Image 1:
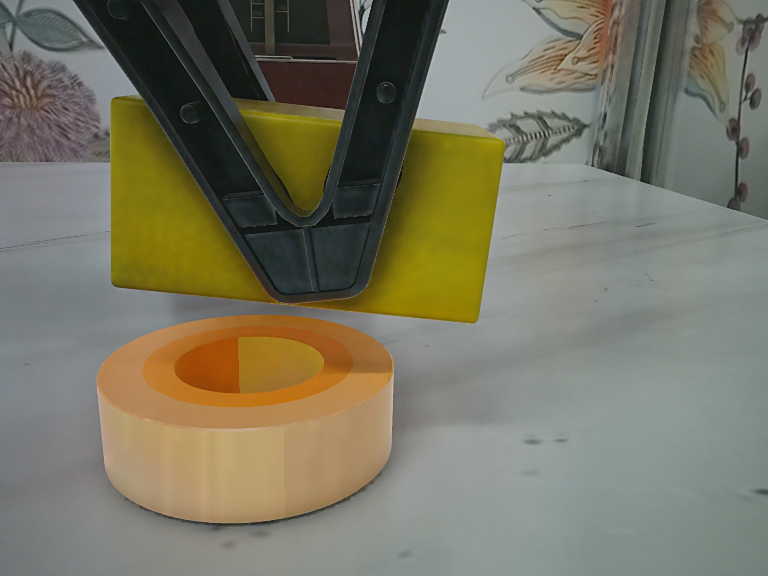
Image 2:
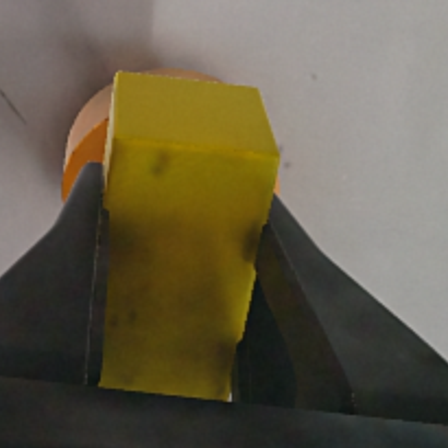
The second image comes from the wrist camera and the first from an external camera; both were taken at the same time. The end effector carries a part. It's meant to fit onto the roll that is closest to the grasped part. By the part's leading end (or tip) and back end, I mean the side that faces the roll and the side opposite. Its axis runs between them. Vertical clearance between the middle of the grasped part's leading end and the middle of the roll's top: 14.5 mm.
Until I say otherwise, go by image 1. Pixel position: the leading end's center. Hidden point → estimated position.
(305, 280)
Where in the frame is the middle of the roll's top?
(250, 360)
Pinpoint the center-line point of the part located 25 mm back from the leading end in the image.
(316, 136)
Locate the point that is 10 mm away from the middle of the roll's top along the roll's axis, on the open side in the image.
(248, 307)
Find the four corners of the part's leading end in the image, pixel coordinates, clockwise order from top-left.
(108, 288), (164, 243), (459, 274), (478, 326)
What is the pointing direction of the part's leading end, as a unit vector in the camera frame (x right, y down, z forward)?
[-0.11, 0.95, 0.29]
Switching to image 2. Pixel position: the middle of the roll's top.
(169, 196)
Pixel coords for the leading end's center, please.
(168, 199)
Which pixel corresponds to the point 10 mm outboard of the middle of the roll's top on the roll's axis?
(171, 222)
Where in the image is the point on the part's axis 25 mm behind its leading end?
(173, 269)
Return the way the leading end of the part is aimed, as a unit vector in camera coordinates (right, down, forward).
[0.03, -0.38, 0.92]
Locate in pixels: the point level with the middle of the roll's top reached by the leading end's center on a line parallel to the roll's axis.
(166, 161)
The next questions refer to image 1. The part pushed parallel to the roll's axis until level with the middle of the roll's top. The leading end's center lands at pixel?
(305, 357)
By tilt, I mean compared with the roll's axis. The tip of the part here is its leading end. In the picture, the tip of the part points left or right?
left
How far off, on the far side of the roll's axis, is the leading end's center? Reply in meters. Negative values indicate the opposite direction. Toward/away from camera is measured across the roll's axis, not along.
0.001
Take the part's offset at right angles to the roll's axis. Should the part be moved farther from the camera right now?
No
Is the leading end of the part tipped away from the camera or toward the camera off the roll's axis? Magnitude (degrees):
Away, 1°
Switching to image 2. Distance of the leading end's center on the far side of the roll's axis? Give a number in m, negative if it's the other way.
-0.010
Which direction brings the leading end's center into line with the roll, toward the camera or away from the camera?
Away
